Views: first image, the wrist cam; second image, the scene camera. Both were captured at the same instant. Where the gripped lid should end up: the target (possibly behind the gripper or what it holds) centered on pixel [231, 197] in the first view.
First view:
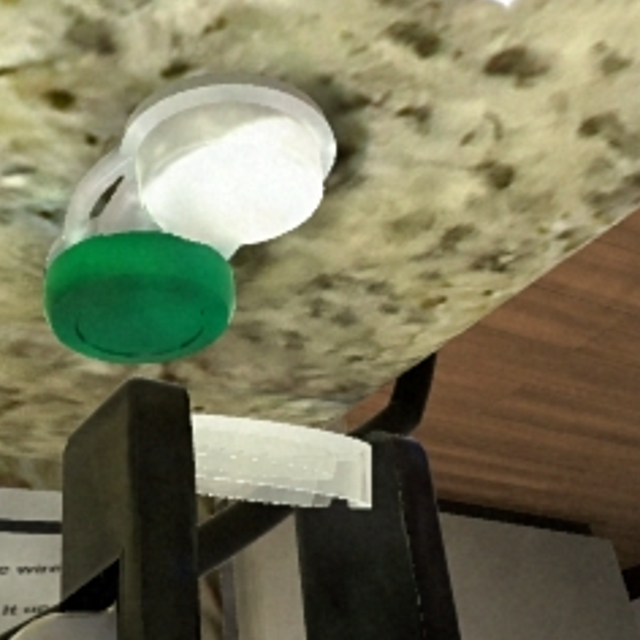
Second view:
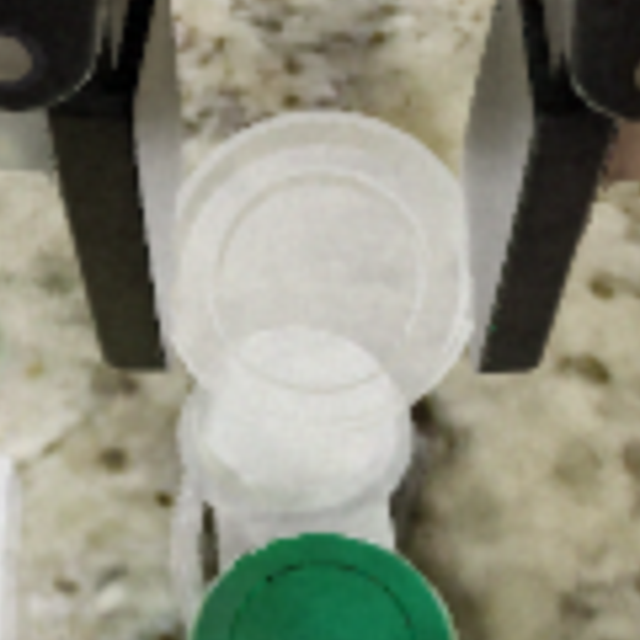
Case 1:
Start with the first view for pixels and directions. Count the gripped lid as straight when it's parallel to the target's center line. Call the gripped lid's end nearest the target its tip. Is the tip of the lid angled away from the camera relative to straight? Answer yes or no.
no
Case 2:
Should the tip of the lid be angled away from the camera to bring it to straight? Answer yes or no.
yes
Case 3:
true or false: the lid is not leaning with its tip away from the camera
true
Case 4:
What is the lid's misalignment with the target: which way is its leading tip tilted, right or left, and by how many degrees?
Right, 12 degrees
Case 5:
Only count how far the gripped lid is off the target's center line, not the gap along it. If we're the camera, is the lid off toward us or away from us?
away from us
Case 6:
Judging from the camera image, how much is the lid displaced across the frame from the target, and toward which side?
0.9 mm toward the left
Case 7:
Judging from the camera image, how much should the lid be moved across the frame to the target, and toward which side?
0.9 mm toward the right
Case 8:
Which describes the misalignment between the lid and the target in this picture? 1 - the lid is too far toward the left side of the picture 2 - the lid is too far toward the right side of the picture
1
